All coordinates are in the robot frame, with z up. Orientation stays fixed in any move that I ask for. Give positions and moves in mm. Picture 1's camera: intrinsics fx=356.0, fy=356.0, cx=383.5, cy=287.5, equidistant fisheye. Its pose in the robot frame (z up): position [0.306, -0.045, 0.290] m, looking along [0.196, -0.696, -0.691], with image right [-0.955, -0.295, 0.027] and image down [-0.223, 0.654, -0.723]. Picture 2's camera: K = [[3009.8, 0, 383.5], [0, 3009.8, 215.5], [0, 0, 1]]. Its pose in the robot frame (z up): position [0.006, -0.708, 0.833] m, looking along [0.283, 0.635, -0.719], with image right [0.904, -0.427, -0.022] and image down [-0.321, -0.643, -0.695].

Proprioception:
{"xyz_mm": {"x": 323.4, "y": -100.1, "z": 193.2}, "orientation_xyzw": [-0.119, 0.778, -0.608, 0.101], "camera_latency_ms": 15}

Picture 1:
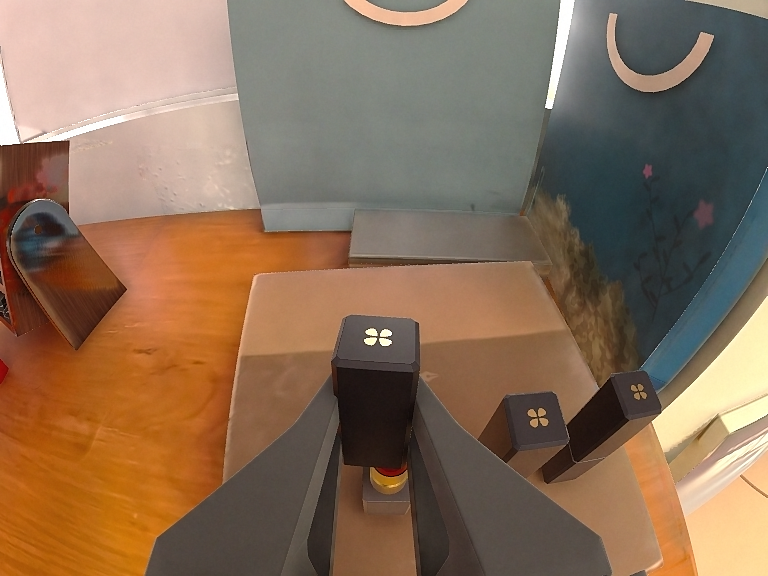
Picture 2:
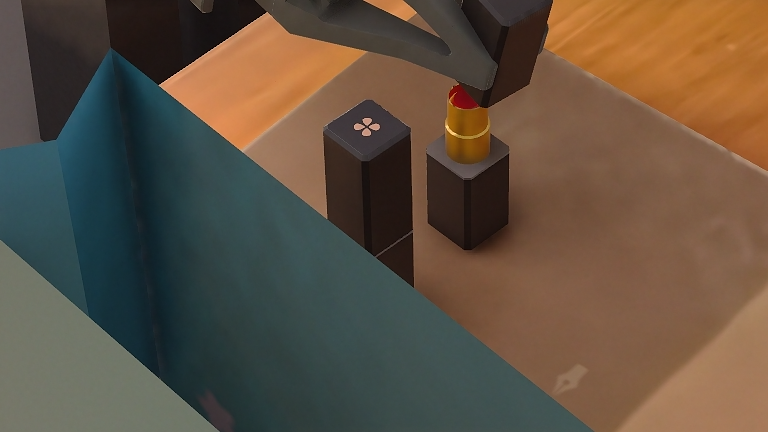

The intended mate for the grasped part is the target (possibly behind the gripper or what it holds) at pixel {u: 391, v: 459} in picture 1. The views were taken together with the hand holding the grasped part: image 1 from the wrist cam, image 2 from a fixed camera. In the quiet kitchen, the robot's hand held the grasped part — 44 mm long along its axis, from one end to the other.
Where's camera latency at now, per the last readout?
15 ms
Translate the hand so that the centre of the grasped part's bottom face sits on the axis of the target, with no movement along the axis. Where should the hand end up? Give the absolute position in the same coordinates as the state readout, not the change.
{"x": 317.1, "y": -98.4, "z": 193.2}
